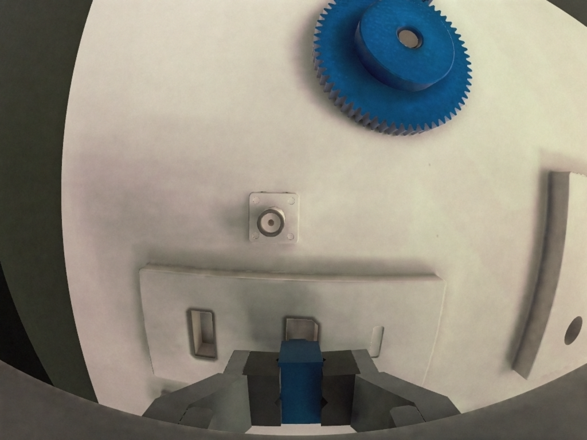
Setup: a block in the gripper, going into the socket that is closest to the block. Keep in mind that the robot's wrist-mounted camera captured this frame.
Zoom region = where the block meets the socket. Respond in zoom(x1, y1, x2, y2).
zoom(200, 270, 370, 440)
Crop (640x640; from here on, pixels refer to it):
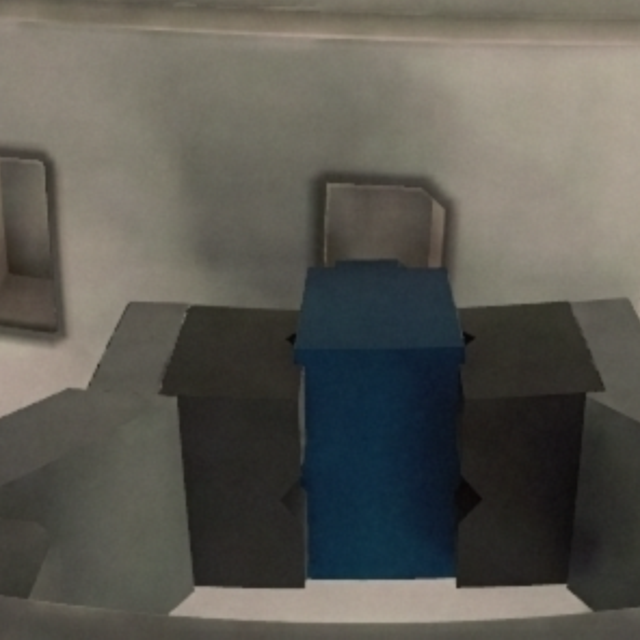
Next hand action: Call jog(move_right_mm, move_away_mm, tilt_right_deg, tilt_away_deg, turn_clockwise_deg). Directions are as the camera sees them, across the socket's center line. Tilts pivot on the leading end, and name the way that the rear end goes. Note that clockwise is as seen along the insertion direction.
jog(0.6, -4.4, 0, 10, 3)
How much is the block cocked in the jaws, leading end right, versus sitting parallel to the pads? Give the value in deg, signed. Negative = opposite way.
0
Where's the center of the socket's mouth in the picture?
(382, 275)
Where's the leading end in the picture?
(378, 338)
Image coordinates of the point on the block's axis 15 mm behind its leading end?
(380, 408)
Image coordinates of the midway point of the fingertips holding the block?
(379, 372)
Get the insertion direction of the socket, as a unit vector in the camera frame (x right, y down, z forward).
[0.01, -0.11, 0.99]
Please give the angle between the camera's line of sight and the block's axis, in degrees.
24
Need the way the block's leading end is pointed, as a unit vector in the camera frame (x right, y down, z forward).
[0.01, 0.07, 1.00]
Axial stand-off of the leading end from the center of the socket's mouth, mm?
4.6 mm
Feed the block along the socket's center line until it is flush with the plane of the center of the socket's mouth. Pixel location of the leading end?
(377, 312)
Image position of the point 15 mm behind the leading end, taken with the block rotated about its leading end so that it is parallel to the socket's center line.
(381, 434)
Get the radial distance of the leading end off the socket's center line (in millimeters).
4.4
